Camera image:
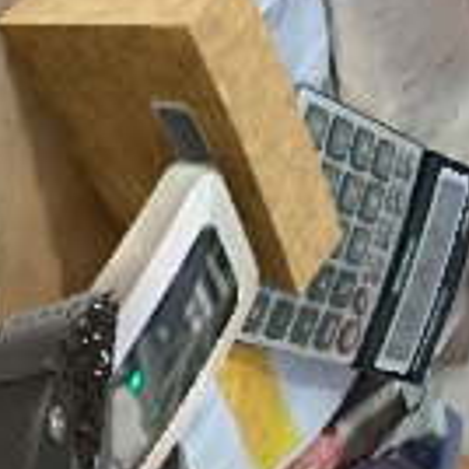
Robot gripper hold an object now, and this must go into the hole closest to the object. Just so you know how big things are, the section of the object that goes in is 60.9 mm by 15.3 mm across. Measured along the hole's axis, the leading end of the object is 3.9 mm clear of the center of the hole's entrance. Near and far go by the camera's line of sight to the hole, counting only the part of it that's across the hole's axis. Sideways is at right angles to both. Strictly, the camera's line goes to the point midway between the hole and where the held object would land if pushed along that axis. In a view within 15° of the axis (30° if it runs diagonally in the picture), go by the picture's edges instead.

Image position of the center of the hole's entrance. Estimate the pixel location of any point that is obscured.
(207, 184)
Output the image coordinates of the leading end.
(224, 219)
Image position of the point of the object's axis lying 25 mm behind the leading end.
(190, 281)
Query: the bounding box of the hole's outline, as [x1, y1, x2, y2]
[153, 106, 253, 256]
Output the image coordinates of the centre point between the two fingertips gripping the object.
(140, 357)
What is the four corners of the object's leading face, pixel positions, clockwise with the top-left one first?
(179, 160), (217, 161), (262, 272), (227, 267)
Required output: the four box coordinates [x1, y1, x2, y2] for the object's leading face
[179, 160, 262, 272]
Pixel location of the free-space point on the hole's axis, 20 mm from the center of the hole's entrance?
(170, 229)
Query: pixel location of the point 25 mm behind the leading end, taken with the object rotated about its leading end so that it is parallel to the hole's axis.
(176, 276)
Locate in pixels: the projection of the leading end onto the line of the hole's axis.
(200, 192)
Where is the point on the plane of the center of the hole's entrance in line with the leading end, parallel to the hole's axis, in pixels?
(231, 210)
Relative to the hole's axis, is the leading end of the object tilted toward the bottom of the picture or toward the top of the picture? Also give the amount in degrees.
Up, 10°
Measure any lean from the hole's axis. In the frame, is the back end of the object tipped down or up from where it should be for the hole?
down
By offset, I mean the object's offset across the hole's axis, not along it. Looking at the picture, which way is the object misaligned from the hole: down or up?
Down
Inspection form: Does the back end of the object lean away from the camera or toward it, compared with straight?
The back end leans 9° toward the camera.
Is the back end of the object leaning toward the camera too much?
Yes
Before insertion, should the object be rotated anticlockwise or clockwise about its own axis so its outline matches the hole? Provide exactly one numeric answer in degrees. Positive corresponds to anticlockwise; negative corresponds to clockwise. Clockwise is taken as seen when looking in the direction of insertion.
2
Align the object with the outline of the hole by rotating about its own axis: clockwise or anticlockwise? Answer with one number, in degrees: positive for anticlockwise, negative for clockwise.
2
